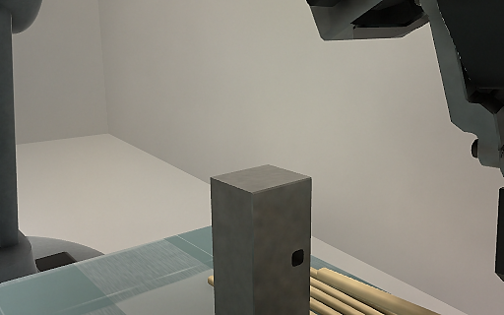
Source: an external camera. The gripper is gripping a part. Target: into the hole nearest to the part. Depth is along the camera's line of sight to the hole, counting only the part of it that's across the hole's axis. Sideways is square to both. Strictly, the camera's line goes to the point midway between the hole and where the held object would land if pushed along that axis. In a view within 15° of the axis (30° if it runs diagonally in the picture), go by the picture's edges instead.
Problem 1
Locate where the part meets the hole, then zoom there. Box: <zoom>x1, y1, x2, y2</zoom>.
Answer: <zoom>280, 195, 400, 315</zoom>
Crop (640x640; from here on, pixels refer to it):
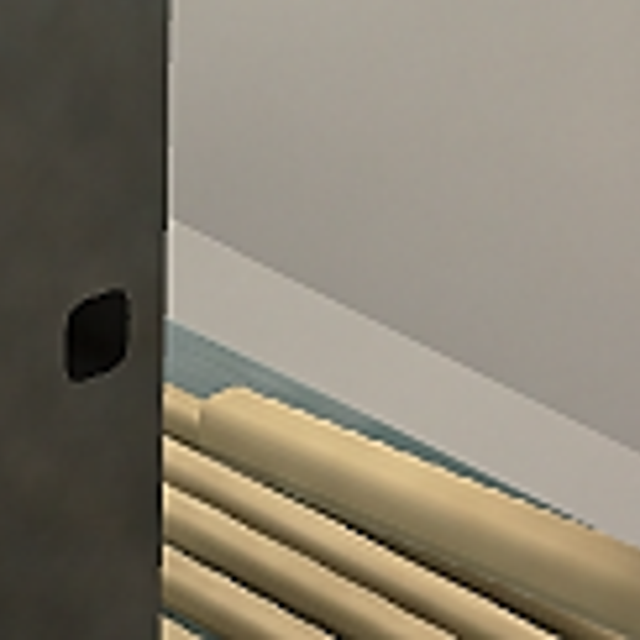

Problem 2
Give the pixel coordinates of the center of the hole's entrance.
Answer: (97, 335)

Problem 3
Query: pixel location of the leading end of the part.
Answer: (218, 419)

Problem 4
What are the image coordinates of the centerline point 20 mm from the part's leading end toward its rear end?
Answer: (402, 496)

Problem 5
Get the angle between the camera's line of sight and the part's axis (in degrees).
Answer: 51

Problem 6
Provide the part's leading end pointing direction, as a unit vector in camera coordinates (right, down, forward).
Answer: [-0.63, -0.13, 0.77]

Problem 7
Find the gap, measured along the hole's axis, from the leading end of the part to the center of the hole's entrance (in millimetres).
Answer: 17.6

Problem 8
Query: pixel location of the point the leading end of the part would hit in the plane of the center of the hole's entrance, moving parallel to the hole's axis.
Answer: (77, 350)

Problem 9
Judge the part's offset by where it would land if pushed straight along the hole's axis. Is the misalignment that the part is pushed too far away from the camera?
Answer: No

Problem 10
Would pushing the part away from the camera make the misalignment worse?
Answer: No

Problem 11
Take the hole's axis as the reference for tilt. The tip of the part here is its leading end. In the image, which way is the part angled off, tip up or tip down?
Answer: Tip down

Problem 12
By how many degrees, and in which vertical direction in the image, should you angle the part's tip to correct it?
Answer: 3° up

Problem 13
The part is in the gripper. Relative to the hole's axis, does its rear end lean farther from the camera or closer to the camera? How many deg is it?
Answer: 1 degree closer

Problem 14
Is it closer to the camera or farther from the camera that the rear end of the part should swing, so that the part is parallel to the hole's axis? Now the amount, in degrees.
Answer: 1 degree farther
